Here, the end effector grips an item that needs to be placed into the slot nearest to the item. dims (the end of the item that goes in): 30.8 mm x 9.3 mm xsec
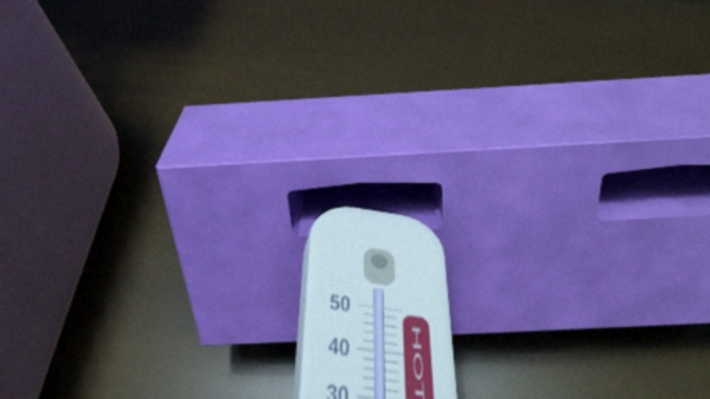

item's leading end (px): (373, 221)
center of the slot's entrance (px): (365, 208)
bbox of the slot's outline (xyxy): [288, 182, 442, 236]
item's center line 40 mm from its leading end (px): (375, 378)
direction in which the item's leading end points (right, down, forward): [0.01, -0.75, 0.66]
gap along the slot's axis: 2.9 mm
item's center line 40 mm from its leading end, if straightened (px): (375, 343)

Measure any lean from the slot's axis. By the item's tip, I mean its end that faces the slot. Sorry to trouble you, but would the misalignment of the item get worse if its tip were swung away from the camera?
No

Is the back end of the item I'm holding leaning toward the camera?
No.

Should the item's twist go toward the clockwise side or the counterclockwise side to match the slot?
counterclockwise

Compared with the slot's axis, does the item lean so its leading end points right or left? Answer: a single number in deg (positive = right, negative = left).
0

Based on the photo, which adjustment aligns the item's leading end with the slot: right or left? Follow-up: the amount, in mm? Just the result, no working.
left, 1.9 mm

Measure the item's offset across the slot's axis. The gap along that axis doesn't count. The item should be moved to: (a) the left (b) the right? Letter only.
a

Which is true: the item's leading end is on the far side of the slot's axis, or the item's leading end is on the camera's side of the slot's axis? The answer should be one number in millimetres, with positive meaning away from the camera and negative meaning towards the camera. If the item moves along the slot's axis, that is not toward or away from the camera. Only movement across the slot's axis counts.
1.6
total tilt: 16°
